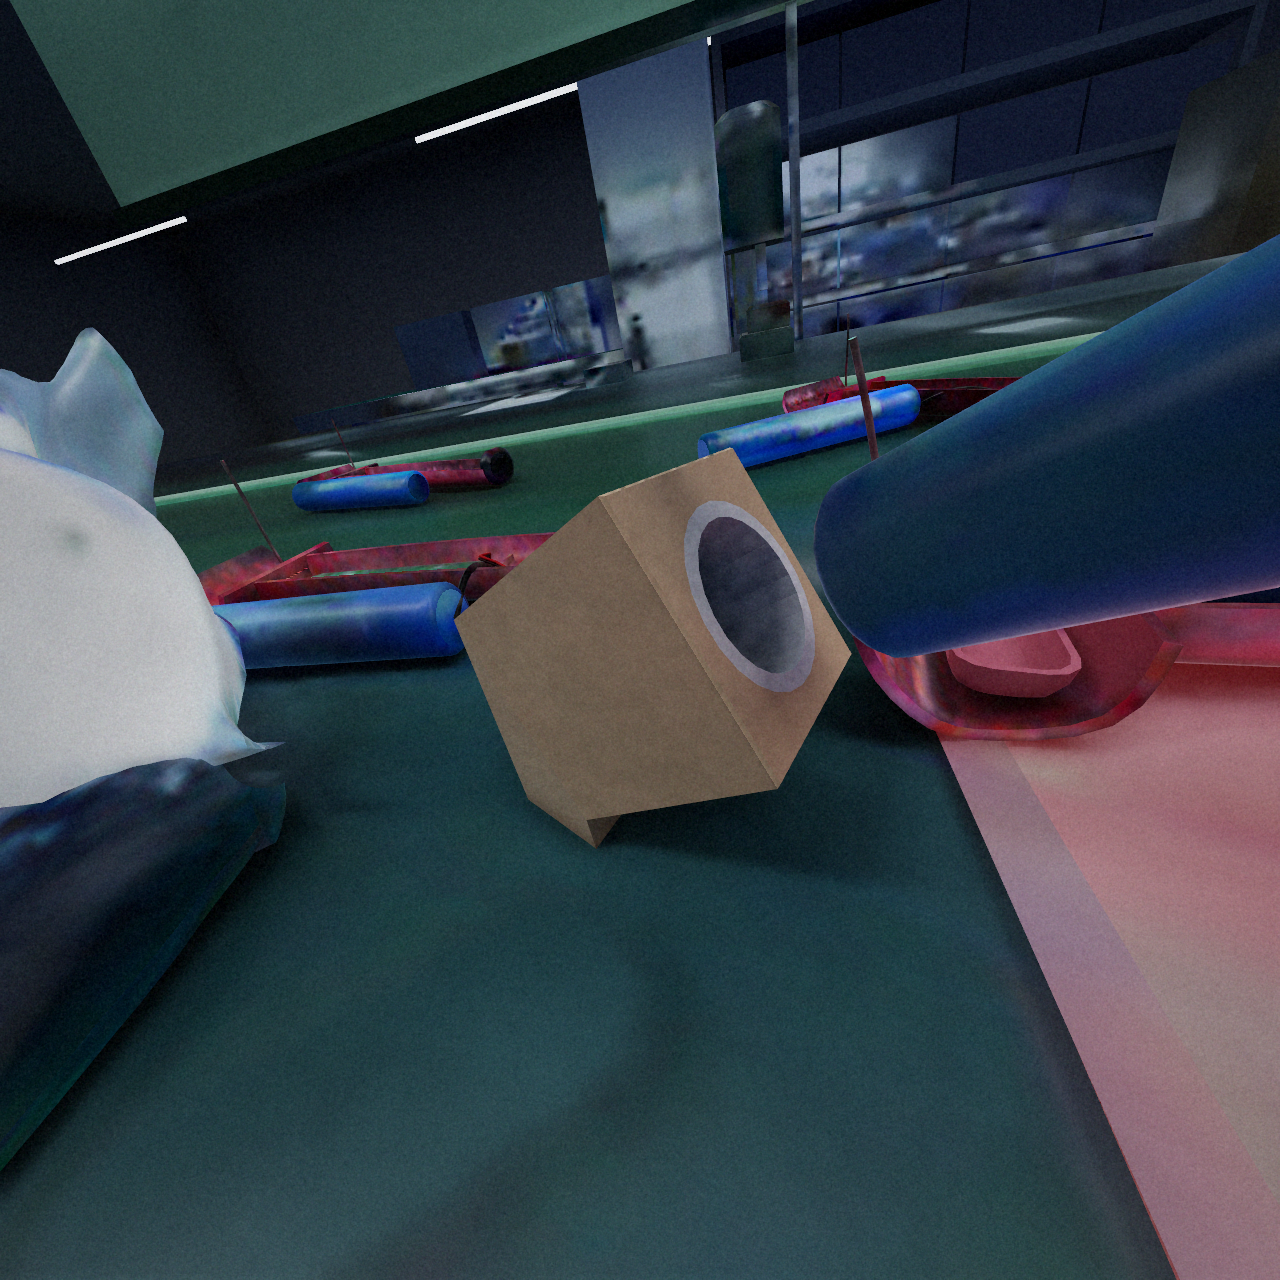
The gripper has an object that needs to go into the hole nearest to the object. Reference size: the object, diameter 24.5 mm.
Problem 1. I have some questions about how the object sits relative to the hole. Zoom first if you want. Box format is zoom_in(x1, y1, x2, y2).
zoom_in(620, 350, 1280, 1010)
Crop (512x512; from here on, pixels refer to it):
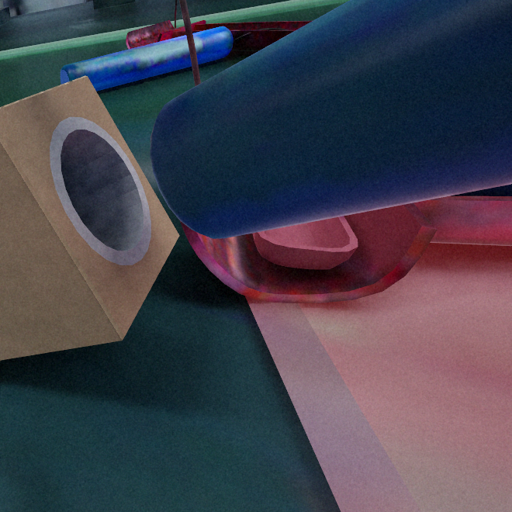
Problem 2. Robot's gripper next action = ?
Swing the object's back end 3° toward the top of the picture and 14° away from the viewer, pivoting on its leading end. Shift the object 4 mm toward the top of the picture and 1 mm toward the viewer. Then guide it straight in.
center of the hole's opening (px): (105,188)
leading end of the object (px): (193,170)
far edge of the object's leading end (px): (226,154)
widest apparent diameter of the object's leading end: 140 px
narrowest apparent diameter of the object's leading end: 81 px
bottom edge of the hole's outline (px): (133,248)
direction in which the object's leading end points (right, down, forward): [-0.51, 0.21, 0.83]
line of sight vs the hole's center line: 61°
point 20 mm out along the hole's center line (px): (205,140)
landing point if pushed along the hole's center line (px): (116,204)
